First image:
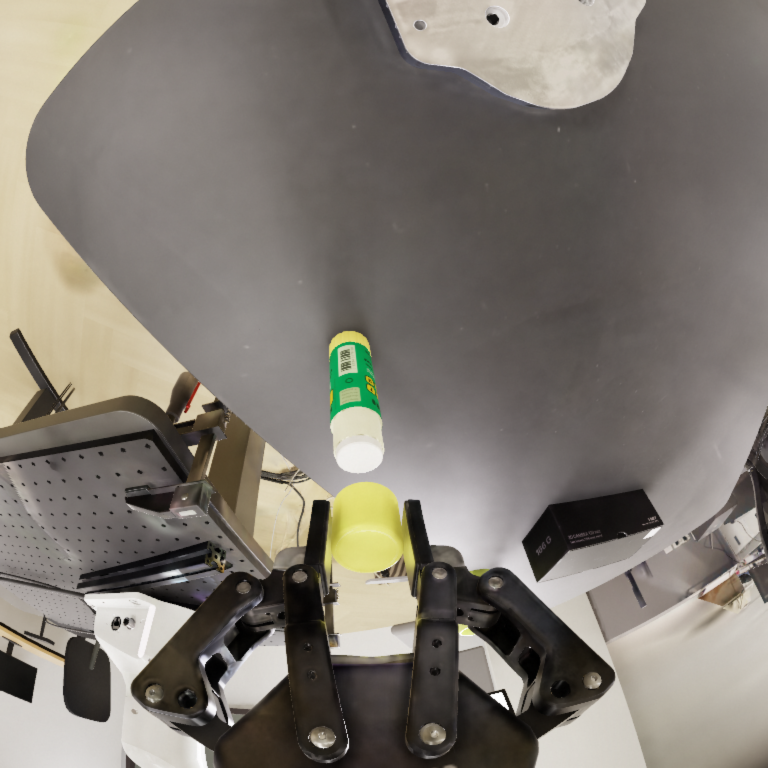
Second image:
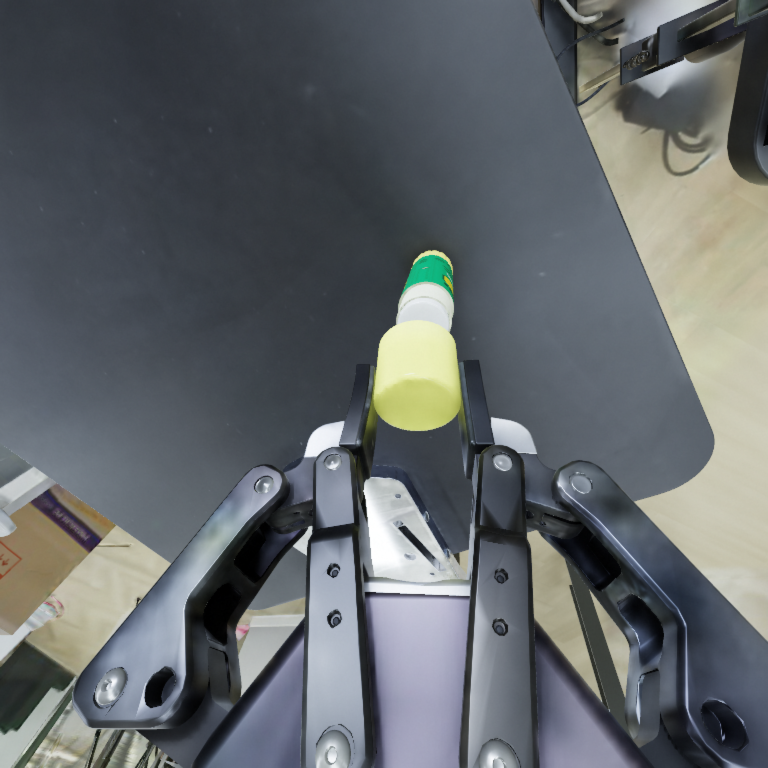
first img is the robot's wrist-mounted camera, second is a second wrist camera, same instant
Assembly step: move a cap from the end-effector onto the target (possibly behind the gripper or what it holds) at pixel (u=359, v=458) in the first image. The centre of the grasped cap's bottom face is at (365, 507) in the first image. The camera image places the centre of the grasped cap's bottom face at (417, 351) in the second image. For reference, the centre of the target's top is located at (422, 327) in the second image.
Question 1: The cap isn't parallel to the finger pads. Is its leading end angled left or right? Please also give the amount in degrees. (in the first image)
Left, 1 deg
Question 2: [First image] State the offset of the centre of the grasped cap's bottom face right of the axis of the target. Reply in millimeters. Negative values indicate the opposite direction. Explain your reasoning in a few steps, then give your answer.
Leading end at (365, 507), target at (359, 458)
Gap along the axis ≈ 29.9 mm
Pushed straight on, it lands at (360, 460)
Its miss has a component of 0.7 px right
Scale that way ≈ 1.91 px/mm
Offset = 0.7 / 1.91 = 0.4 mm
=> 0.4
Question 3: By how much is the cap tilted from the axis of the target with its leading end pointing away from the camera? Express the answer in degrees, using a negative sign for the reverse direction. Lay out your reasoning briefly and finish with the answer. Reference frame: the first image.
Leading end at (365, 507)
20 mm back along its center line: (366, 536)
If it were straight, that would be at (369, 543)
The difference has a component of 6.1 px closer to the camera
At about 1.08 px/mm, that's 6.1 / 1.08 = 5.6 mm
Its rear end leans asin(5.6 / 20) = 16° that way, so its leading end points farther from the camera
=> 16
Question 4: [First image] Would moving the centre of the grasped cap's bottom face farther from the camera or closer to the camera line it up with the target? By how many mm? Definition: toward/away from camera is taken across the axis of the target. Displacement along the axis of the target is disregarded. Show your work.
The first image: leading end at (365, 507), target at (359, 458)
The second image: leading end at (417, 351), target at (422, 327)
Let g be the gap along the axis, d the offset away from the first image's camera, and s the offset to the right in the first image
s ≈ 0.3 mm
In the first image it looks 23.5 mm out along the axis: 0.75 g + 0.66 d = 23.5
In the second image it looks 9.8 mm out along the axis: 0.37 g - 0.9 d + 0.21 s = 9.8
Solving: g = 30.0 mm, d = 1.5 mm
=> Closer, 1.5 mm
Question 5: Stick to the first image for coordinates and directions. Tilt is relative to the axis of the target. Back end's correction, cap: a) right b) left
a
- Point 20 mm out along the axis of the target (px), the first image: (363, 489)
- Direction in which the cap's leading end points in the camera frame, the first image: [-0.06, -0.36, 0.93]
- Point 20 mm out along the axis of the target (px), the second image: (419, 344)
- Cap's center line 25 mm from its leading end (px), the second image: (416, 397)
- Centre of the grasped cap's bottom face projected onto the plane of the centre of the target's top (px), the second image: (421, 324)
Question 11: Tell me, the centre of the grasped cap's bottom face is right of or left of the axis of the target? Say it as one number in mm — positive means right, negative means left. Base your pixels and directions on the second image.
-0.7
